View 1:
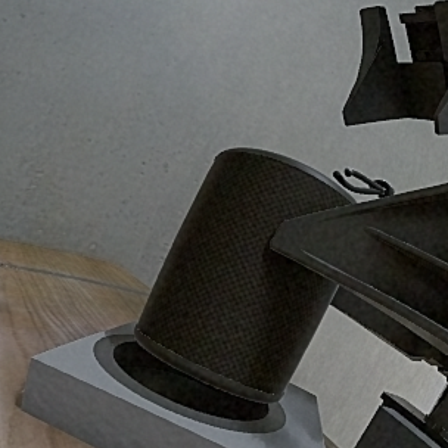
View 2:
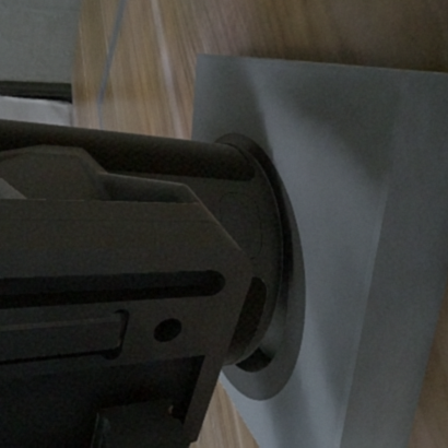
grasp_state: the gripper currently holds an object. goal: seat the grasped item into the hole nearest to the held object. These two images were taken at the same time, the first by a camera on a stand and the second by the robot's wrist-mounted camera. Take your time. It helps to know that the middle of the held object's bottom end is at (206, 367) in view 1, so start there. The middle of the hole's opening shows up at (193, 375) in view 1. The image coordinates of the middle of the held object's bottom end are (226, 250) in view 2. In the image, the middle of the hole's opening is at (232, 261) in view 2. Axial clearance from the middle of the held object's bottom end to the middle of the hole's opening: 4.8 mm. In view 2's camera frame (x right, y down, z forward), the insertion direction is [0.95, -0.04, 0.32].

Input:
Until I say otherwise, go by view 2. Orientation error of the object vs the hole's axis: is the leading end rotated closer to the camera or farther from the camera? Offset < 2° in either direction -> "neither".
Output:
Farther

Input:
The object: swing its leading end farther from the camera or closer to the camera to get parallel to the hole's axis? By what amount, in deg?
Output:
4° closer

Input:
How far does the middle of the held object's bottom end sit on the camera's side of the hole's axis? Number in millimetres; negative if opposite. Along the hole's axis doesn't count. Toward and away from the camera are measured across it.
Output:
+6

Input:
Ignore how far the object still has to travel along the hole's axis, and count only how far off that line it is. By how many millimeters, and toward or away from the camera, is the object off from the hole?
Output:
6 mm toward the camera.

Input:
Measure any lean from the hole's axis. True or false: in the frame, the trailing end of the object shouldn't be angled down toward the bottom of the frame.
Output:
False

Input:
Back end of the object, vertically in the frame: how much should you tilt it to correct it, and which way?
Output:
5°, down
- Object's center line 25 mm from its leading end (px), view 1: (227, 322)
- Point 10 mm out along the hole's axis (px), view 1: (200, 357)
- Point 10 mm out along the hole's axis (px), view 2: (208, 264)
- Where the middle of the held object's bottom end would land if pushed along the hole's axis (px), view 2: (237, 249)
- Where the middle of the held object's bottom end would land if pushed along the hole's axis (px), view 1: (202, 375)

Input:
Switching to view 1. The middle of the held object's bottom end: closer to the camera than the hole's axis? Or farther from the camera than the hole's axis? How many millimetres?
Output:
6 mm farther

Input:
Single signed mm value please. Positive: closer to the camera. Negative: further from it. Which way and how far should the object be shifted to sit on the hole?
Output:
6
